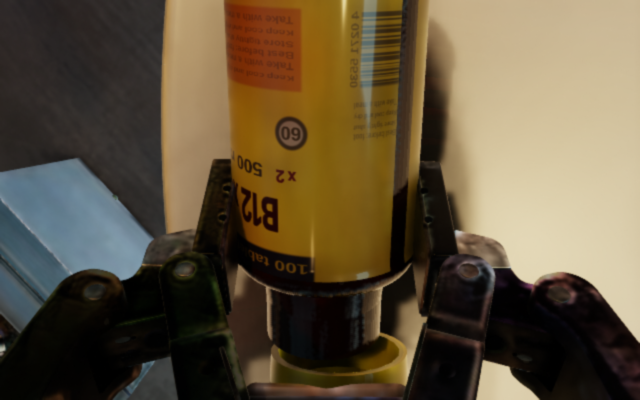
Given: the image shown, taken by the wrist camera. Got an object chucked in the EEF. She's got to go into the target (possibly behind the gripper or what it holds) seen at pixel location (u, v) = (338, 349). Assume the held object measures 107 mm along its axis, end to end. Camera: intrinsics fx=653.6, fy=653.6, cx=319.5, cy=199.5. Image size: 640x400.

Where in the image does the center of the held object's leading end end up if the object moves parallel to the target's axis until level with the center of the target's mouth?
[323, 350]
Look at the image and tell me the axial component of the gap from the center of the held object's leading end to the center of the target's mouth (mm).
6.8 mm
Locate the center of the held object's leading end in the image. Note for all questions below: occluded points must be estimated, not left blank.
[323, 327]
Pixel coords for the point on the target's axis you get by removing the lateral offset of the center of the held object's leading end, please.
[338, 326]
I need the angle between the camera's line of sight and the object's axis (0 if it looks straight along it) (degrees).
58 degrees
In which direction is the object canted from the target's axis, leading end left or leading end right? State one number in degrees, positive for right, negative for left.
-1
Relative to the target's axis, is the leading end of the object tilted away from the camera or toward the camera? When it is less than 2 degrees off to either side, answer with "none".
Away
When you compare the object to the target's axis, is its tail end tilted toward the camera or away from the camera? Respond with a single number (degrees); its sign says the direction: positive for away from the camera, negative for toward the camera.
-13
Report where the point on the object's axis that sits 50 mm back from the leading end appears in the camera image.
[325, 164]
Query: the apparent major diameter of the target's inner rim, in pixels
121 px
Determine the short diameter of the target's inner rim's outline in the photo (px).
43 px
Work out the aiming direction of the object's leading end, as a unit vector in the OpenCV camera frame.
[-0.01, 0.93, 0.36]
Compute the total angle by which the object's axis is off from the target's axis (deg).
13 degrees
